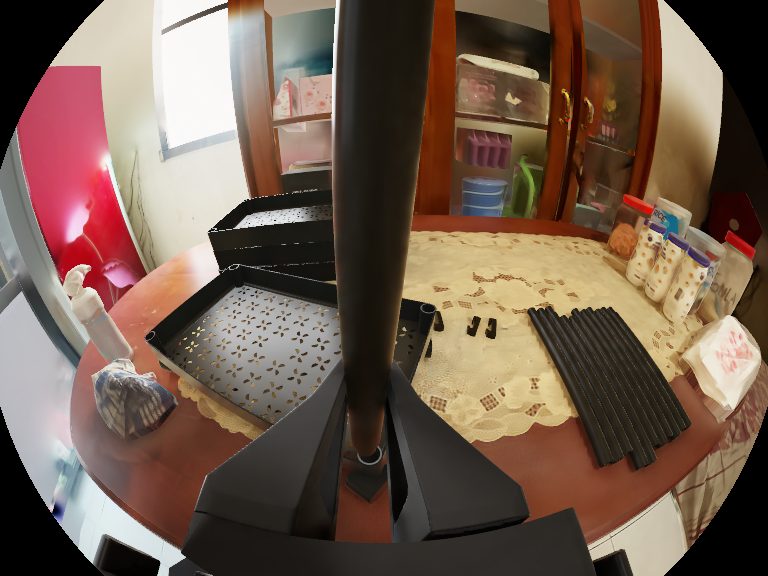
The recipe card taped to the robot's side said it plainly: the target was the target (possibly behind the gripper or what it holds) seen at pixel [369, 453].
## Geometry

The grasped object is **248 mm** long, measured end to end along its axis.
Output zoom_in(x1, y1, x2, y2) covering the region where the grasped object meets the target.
zoom_in(320, 390, 420, 490)
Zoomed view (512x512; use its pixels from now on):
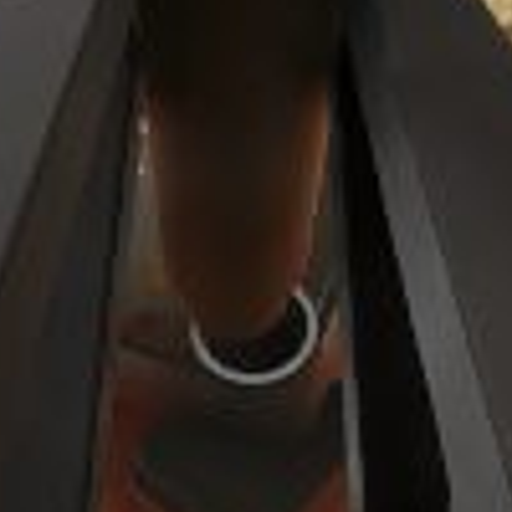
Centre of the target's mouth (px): (253, 326)
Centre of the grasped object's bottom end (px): (233, 291)
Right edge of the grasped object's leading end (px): (287, 284)
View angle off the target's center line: 21 degrees
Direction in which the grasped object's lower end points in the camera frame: [-0.06, 0.76, 0.64]
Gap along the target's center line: 17 mm
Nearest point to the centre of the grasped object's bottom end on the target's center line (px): (246, 280)
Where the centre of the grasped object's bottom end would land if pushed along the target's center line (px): (242, 336)
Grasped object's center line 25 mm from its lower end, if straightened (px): (218, 208)
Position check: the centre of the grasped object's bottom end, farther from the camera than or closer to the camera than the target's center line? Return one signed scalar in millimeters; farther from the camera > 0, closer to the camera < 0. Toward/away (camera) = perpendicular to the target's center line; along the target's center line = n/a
-1
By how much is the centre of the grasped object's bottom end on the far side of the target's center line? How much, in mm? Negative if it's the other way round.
-1
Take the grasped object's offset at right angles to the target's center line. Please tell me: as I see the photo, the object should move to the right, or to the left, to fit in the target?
To the right
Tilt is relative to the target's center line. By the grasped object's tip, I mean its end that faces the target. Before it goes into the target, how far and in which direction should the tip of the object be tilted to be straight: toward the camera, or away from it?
6° toward the camera
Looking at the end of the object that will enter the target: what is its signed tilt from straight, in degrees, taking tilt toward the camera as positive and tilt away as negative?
-6°
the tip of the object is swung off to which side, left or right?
left
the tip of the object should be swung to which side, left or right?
right
